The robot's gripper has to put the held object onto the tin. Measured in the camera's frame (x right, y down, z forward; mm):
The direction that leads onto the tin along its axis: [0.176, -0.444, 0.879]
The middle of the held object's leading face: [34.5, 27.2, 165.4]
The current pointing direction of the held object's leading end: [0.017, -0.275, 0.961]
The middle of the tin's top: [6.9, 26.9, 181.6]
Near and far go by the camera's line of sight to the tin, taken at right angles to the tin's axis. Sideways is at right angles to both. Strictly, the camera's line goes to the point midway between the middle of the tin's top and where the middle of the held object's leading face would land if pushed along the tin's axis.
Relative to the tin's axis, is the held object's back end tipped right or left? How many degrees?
Right, 8 degrees
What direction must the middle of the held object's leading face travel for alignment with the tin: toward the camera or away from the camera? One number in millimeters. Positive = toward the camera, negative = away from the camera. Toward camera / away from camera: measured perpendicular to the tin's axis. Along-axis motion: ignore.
-8.4
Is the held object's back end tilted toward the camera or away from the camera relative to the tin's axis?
Toward
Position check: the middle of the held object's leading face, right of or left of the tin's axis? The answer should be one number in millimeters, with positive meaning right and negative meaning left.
+29.4
